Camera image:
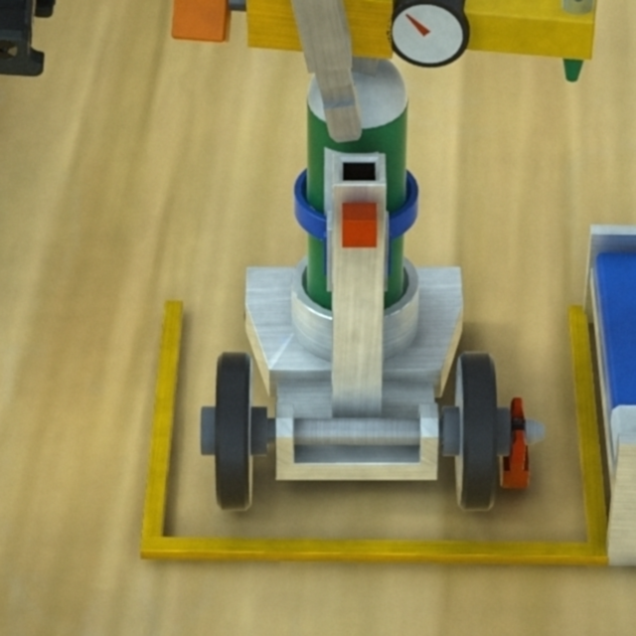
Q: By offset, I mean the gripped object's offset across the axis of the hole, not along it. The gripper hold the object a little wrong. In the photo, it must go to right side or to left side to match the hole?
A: Right side

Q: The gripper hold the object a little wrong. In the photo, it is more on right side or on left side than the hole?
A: Left side

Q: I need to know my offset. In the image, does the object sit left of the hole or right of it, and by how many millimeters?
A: Left of it, 3.4 mm

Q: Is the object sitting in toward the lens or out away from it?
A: out

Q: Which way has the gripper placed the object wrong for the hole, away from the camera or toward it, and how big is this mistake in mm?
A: Away from the camera, 1.3 mm.

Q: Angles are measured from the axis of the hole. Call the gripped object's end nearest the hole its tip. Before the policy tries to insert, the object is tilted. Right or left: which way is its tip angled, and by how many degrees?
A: Right, 10 degrees

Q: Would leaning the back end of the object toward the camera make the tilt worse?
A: Yes

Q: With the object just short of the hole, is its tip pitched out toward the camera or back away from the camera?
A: Back away from the camera
